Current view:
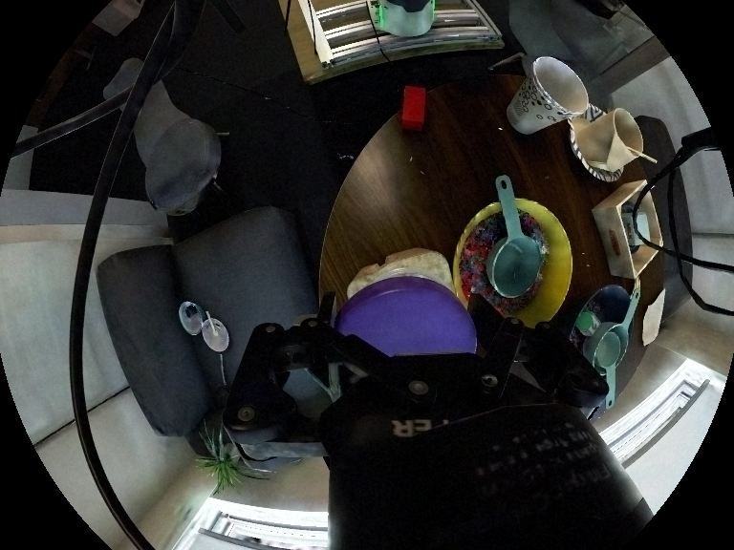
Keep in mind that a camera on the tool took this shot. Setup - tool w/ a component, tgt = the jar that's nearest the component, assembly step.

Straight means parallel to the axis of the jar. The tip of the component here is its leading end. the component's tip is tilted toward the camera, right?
yes
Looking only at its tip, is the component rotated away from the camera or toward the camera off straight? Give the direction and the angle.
Toward the camera, 14°
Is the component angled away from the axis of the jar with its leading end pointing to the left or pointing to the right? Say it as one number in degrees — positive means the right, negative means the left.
-1
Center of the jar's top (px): x=410, y=324
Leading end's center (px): x=402, y=344
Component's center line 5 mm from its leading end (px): x=403, y=348
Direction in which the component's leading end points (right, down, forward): [-0.03, -0.36, 0.93]
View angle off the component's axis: 37°
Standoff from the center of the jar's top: 41.7 mm
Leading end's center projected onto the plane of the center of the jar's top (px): x=398, y=324
